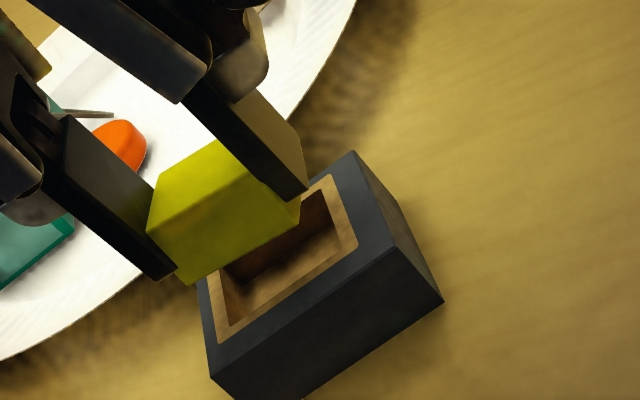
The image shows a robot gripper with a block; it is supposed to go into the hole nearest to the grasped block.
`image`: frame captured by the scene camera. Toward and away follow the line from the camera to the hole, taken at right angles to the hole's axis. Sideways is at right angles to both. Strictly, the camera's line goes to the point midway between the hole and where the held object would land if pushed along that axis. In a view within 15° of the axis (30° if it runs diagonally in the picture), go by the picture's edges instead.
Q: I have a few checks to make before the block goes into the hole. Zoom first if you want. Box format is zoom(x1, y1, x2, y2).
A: zoom(150, 110, 420, 380)
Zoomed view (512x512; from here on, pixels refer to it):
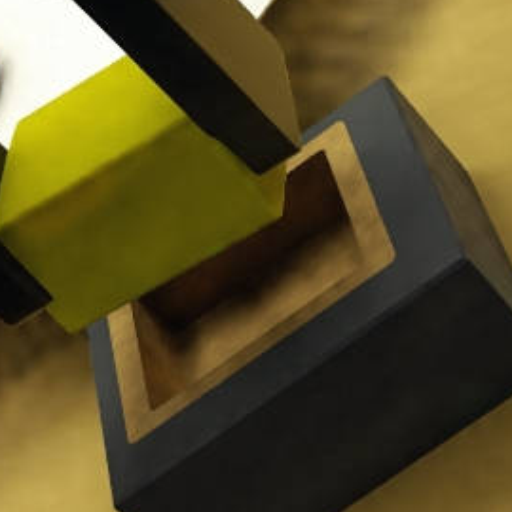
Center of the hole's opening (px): [240, 275]
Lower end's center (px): [186, 216]
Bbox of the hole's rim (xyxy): [127, 147, 365, 413]
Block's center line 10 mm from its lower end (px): [135, 159]
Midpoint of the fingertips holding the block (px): [153, 190]
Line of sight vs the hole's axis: 58.2°
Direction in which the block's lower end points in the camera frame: [0.58, 0.70, 0.43]
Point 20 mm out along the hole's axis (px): [141, 173]
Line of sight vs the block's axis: 66.0°
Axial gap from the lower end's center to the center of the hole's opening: 11 mm
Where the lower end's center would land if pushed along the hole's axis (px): [240, 272]

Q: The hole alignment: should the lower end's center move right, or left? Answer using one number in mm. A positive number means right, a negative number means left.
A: 0

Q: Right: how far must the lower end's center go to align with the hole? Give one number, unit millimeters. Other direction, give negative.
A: 0

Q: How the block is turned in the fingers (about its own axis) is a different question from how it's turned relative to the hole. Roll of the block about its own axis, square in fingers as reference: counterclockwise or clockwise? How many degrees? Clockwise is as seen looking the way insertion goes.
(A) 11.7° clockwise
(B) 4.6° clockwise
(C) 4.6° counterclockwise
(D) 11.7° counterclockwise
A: B

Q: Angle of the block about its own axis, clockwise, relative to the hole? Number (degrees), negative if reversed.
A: 11.6

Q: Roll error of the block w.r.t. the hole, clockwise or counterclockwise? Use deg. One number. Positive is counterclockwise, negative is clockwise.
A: -11.6

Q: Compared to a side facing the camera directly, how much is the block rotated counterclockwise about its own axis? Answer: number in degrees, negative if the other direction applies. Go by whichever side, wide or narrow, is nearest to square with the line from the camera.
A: -26.5

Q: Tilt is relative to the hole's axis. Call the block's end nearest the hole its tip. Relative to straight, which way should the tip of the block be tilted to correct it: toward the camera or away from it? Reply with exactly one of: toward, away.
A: away

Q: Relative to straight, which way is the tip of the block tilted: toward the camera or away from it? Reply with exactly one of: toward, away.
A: toward

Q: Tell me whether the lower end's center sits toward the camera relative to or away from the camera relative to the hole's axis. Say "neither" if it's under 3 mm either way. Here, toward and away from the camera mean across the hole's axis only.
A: neither

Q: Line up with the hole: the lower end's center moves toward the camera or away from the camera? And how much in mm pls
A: 0 mm
